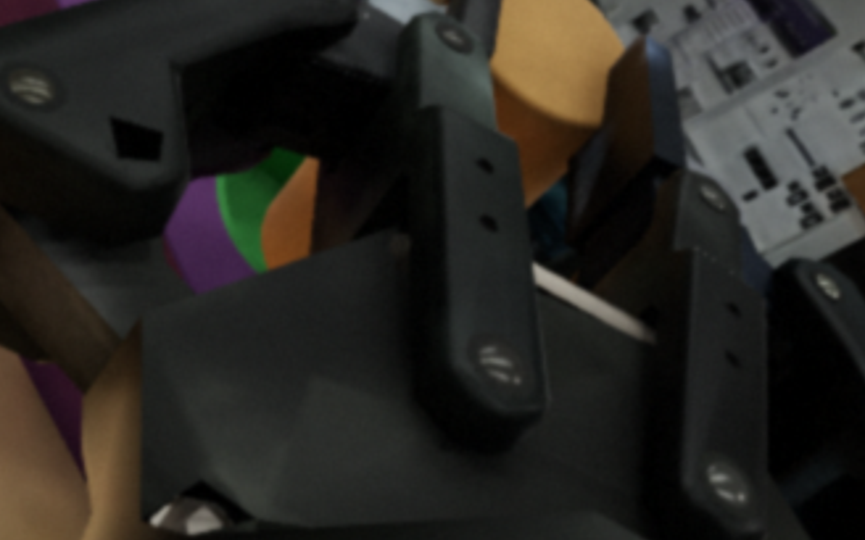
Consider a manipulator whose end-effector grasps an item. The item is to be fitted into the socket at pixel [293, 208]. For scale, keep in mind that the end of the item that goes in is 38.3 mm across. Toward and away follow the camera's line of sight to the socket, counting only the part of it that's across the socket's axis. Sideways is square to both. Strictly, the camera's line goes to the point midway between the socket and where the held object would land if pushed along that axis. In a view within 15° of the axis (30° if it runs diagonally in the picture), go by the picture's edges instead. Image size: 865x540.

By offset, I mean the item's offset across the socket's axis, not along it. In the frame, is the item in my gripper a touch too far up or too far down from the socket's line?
down
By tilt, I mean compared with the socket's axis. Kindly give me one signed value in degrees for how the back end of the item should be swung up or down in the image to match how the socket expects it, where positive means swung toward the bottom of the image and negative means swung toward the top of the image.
+14°
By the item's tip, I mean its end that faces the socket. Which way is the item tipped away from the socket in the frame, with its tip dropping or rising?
dropping
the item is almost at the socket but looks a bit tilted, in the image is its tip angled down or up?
its tip is angled down.
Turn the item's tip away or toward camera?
toward
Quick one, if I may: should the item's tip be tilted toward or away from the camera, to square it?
Toward
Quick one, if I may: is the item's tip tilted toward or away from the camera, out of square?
Away
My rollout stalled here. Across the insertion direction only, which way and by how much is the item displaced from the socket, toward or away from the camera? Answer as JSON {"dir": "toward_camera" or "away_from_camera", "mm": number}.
{"dir": "toward_camera", "mm": 20.8}
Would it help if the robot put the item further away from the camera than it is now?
Yes
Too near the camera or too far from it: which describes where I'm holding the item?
Too near the camera.
